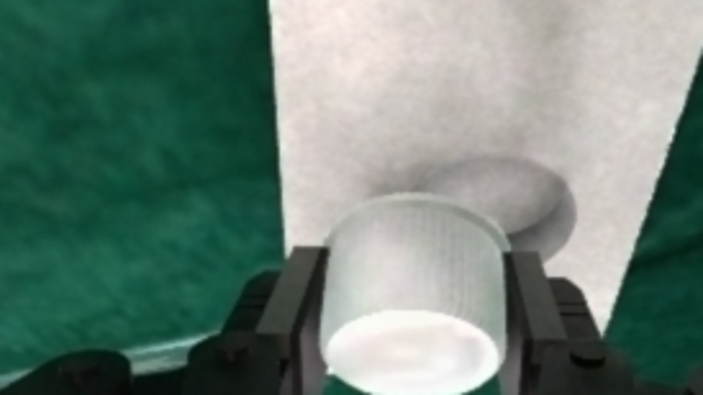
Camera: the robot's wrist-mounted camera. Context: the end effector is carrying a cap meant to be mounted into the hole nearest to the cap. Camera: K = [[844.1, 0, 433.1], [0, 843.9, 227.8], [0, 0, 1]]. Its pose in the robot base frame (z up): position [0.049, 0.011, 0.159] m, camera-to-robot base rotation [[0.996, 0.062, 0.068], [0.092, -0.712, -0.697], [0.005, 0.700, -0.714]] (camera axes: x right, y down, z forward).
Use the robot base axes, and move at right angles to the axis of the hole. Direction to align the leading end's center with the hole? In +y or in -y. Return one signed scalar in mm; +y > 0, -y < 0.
-5.5
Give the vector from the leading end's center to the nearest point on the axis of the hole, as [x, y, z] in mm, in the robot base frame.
[15.1, -5.5, 0.0]
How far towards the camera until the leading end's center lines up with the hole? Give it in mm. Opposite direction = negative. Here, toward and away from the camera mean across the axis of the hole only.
-7.4
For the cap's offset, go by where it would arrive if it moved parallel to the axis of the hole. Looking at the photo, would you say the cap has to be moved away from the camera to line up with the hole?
Yes
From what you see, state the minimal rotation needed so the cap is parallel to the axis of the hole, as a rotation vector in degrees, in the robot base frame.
[-6, 1, 0]
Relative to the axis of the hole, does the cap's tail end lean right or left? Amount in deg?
2 degrees left
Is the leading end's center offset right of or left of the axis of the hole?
Left
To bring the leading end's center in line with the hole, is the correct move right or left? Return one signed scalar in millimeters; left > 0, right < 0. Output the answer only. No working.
-14.2
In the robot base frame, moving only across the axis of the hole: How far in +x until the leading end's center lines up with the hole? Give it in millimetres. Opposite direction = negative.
+15.1
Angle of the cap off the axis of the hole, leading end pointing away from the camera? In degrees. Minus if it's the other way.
-6
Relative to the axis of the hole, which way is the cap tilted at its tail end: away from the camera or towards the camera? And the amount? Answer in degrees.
6 degrees away
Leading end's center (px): x=416, y=255
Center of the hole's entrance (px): x=488, y=220
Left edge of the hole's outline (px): x=401, y=223
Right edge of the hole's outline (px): x=576, y=218
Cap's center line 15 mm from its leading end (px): x=413, y=323
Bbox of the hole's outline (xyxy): [400, 152, 576, 279]
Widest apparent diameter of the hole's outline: 176 px
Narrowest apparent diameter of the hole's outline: 126 px
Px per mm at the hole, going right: 4.9
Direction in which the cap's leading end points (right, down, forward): [0.02, -0.77, 0.64]
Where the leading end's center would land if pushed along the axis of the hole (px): x=417, y=196
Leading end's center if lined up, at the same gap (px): x=493, y=279
